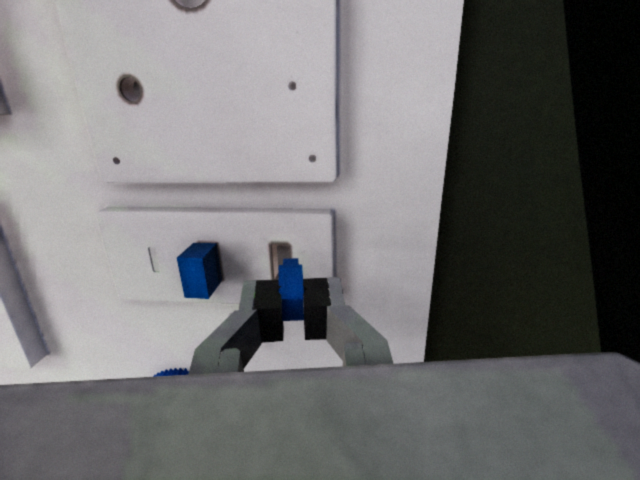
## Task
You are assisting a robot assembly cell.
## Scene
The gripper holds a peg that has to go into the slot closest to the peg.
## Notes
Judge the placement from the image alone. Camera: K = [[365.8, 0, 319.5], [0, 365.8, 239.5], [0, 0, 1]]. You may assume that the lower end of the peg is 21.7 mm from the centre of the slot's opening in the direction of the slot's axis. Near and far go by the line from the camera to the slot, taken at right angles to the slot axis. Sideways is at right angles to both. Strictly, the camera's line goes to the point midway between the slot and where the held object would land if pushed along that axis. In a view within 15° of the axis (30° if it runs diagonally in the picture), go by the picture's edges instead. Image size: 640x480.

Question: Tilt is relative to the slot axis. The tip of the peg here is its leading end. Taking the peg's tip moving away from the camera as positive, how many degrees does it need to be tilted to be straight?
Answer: -4°

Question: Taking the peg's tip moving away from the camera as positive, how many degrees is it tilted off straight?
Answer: 4°

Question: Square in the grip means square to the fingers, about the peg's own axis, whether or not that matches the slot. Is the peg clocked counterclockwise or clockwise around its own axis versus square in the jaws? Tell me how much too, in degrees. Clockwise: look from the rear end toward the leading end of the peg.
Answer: Counterclockwise, 1°

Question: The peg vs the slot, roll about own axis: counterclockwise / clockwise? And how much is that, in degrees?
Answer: 0°

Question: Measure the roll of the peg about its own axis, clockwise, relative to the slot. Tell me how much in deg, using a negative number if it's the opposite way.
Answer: 0

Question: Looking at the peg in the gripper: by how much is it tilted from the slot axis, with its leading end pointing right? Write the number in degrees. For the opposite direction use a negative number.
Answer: -9

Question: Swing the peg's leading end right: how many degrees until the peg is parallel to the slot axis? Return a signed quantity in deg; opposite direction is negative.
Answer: 9

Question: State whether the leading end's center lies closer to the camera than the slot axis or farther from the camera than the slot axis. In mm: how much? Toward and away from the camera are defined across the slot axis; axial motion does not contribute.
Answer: Closer, 7.9 mm
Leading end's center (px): (291, 277)
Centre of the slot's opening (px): (280, 263)
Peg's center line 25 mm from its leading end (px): (291, 309)
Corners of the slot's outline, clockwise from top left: (270, 244), (288, 244), (290, 281), (273, 281)
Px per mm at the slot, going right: 2.0
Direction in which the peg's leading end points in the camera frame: [-0.07, -0.38, 0.92]
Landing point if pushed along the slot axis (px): (299, 255)
